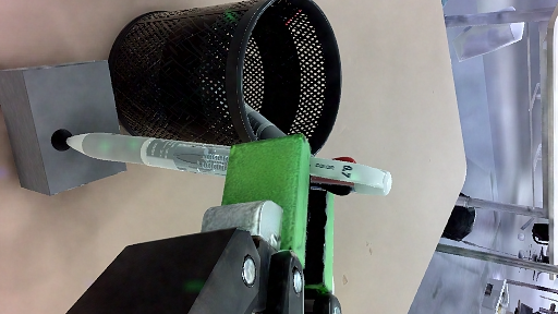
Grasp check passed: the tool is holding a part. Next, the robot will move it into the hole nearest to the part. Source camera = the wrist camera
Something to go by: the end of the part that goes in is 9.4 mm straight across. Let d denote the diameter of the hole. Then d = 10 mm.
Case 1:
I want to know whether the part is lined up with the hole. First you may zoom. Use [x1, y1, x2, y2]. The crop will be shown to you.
[10, 90, 120, 200]
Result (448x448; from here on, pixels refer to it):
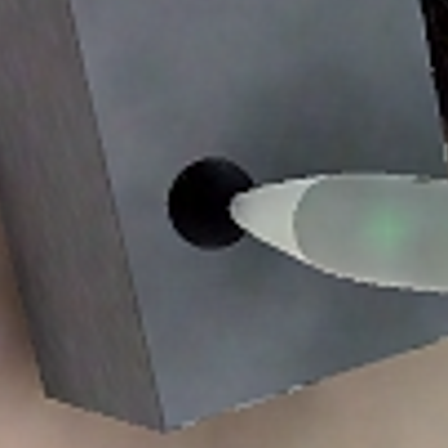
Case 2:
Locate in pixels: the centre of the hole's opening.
(213, 203)
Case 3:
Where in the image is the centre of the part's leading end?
(242, 209)
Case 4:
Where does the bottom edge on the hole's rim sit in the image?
(205, 249)
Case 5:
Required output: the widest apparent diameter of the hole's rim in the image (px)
93 px
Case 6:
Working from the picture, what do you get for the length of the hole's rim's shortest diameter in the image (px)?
89 px
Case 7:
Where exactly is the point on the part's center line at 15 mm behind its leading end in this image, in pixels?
(331, 221)
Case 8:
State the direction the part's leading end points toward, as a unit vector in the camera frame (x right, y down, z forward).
[-0.84, -0.10, 0.53]
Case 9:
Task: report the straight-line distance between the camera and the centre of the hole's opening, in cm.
22.8 cm
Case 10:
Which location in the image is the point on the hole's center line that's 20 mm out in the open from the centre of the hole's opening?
(311, 218)
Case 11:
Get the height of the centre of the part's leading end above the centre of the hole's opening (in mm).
6.5 mm
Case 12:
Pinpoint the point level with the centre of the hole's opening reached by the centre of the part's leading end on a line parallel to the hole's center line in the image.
(212, 204)
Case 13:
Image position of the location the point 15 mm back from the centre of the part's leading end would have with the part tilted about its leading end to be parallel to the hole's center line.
(318, 220)
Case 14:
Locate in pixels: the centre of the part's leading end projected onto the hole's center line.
(244, 208)
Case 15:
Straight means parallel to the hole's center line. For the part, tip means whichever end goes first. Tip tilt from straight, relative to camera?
5.7° toward the camera.
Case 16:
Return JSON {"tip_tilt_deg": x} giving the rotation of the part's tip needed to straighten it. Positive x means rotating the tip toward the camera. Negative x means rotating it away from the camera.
{"tip_tilt_deg": -5.7}
